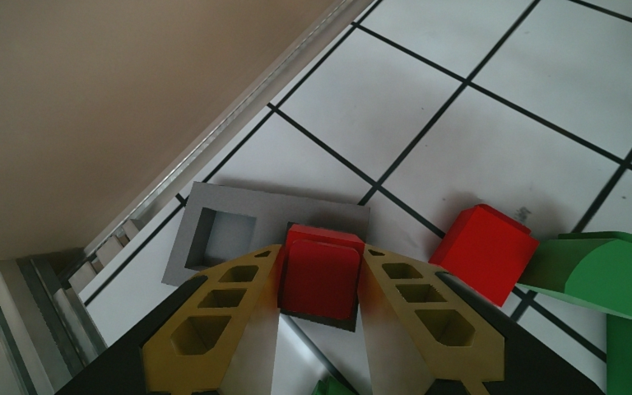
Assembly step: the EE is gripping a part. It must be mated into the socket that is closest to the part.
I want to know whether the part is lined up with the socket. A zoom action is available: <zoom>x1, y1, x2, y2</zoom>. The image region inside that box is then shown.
<zoom>220, 160, 410, 350</zoom>
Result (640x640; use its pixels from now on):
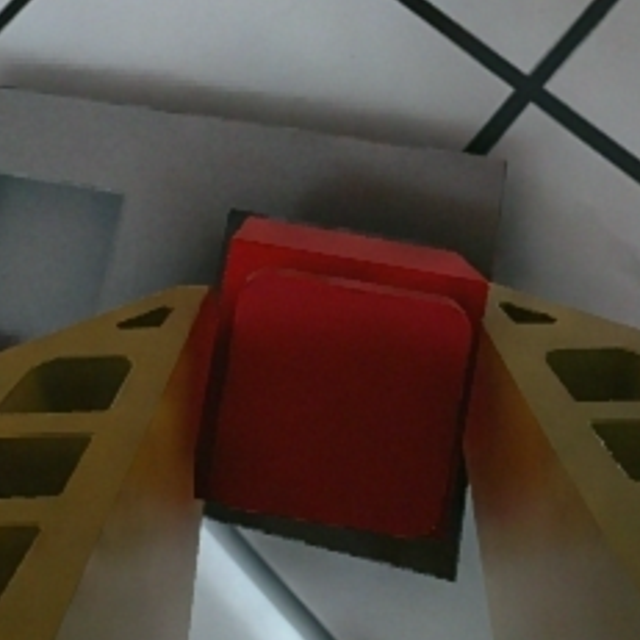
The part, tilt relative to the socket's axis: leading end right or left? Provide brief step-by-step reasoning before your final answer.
Leading end at [334, 339]
20 mm back along its center line: [339, 393]
If it were straight, that would be at [314, 351]
The difference has a component of 23.5 px right
At about 8.35 px/mm, that's 23.5 / 8.35 = 2.8 mm
Its rear end leans asin(2.8 / 20) = 8° that way, so its leading end points left
Answer: left
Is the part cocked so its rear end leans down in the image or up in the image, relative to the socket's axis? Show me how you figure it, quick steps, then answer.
Leading end at [334, 339]
20 mm back along its center line: [339, 393]
If it were straight, that would be at [314, 351]
The difference has a component of 42.2 px down in the image
At about 8.92 px/mm, that's 42.2 / 8.92 = 4.7 mm
Its rear end leans asin(4.7 / 20) = 14° that way, so its leading end points up in the image
Answer: down
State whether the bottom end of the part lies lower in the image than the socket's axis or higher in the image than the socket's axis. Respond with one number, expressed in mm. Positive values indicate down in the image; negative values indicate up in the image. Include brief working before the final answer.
Leading end at [334, 339], socket at [315, 339]
Gap along the axis ≈ 7.9 mm
Pushed straight in, it lands at [340, 335]
Its miss has a component of 4.5 px up in the image
Scale that way ≈ 6.54 px/mm
Offset = 4.5 / 6.54 = 0.7 mm
Answer: -0.7
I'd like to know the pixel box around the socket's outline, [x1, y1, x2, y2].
[182, 207, 446, 489]
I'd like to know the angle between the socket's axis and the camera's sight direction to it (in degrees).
9 deg
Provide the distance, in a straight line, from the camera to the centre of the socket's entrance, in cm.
11.2 cm
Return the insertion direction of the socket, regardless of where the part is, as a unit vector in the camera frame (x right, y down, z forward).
[0.13, 0.23, 0.96]
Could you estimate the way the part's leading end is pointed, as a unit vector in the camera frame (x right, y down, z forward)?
[-0.01, 0.00, 1.00]
